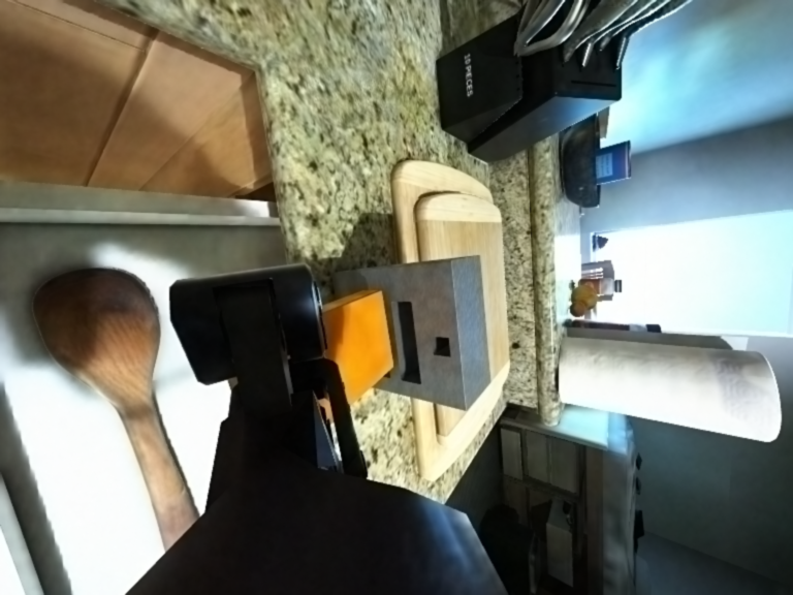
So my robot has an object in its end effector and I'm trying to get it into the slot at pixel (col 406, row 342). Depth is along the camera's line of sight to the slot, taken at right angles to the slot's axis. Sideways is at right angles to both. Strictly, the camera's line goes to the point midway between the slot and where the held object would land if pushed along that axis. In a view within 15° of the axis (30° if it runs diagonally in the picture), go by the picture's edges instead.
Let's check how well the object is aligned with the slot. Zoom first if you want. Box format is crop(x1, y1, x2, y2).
crop(240, 230, 450, 440)
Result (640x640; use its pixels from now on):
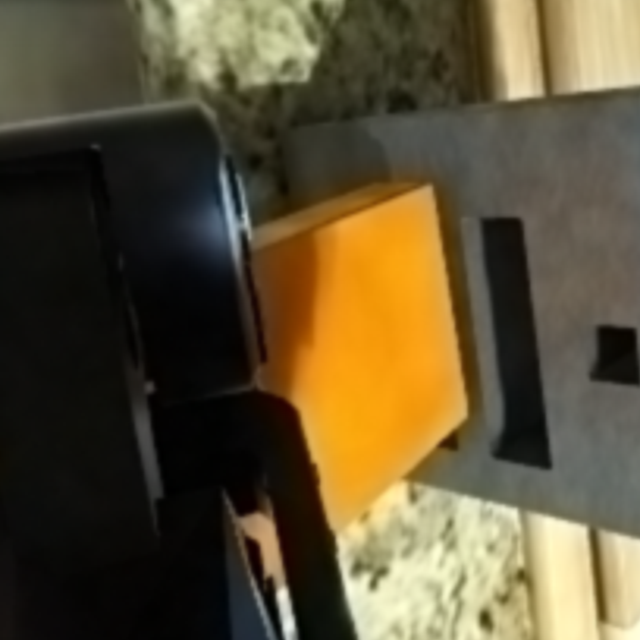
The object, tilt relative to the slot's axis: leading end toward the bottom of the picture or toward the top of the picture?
up
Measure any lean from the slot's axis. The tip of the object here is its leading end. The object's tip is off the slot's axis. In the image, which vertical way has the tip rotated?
Up
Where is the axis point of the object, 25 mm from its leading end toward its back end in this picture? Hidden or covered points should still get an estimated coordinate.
[368, 335]
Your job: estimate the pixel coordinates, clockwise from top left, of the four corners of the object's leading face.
[375, 183], [434, 181], [470, 415], [412, 407]
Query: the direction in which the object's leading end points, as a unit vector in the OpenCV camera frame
[0.49, -0.25, 0.83]
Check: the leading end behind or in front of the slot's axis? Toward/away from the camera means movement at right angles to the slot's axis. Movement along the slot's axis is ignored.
behind
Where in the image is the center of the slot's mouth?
[505, 343]
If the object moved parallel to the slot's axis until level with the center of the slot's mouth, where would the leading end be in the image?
[443, 292]
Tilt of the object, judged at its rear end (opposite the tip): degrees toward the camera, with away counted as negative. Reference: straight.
5°
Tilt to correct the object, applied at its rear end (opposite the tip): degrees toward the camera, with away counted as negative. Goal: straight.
-5°
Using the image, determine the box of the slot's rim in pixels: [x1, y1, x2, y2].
[459, 217, 552, 470]
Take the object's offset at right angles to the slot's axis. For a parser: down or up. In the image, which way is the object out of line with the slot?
up
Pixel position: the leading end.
[423, 300]
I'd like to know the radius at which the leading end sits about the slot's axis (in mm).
23.6
